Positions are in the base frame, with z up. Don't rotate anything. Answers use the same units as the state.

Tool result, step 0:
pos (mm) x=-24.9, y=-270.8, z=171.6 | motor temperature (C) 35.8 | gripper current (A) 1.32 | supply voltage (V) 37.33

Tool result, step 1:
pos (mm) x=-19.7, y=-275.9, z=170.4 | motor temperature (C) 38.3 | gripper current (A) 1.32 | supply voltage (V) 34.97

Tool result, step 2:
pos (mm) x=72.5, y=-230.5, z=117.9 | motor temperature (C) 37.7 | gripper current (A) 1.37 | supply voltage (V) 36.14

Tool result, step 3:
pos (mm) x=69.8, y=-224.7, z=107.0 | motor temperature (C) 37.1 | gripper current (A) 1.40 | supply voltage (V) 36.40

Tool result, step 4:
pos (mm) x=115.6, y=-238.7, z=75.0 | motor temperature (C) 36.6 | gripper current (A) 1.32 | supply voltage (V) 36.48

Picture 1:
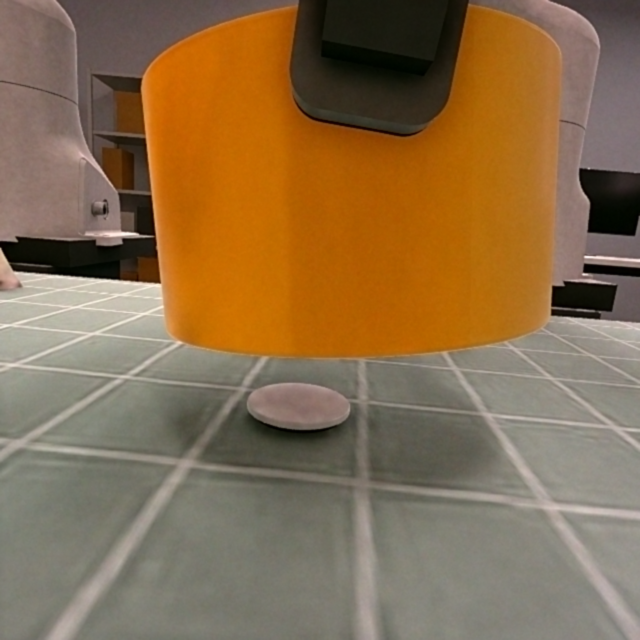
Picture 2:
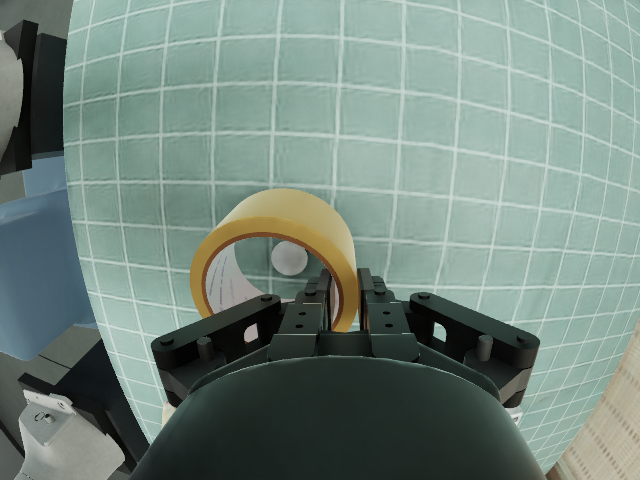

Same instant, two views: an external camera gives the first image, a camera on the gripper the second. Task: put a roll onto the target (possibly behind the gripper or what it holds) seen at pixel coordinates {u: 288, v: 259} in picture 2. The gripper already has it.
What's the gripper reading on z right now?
75.0 mm

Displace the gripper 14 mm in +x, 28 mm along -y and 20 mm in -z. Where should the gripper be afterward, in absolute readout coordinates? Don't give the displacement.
x=129.6, y=-266.7, z=55.0

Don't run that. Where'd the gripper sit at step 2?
x=72.5, y=-230.5, z=117.9
